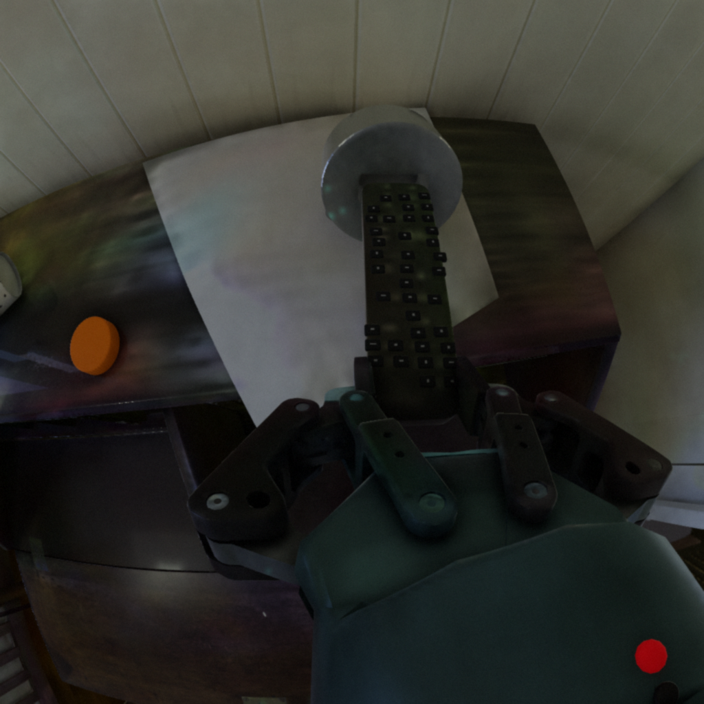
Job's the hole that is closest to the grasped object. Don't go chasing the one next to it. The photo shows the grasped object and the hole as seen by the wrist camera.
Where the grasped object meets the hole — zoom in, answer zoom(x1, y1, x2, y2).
zoom(170, 130, 520, 480)
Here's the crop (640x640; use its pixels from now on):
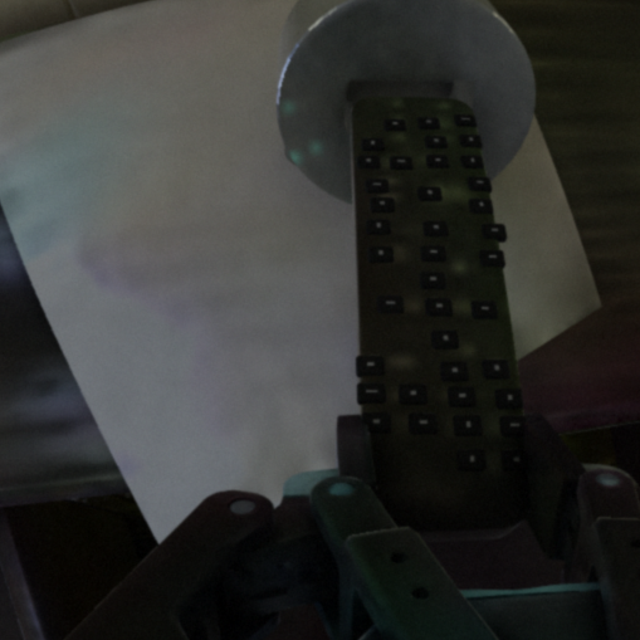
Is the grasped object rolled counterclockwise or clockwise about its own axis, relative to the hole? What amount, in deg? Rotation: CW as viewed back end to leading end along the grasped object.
counterclockwise, 0.7°
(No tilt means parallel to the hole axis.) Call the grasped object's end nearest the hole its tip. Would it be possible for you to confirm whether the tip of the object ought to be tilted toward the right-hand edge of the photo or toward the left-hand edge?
It ought to be tilted toward the left-hand edge.
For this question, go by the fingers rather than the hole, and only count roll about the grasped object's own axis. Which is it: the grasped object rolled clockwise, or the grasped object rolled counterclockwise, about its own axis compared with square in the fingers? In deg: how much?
counterclockwise, 1.1°
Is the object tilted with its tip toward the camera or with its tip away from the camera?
It's tilted 13.7° with its tip toward the camera.
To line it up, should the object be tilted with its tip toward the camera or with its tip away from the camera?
Tilt it 13.7° with its tip away from the camera.
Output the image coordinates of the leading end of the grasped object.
(409, 114)
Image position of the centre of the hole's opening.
(409, 109)
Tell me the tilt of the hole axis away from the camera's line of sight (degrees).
28.2°
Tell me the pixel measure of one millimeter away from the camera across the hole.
2.5
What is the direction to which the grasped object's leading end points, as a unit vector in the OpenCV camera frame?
[-0.01, -0.92, 0.38]
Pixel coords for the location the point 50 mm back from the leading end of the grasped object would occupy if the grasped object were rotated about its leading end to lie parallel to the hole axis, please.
(434, 193)
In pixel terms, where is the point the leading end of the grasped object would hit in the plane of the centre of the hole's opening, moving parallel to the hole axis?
(407, 109)
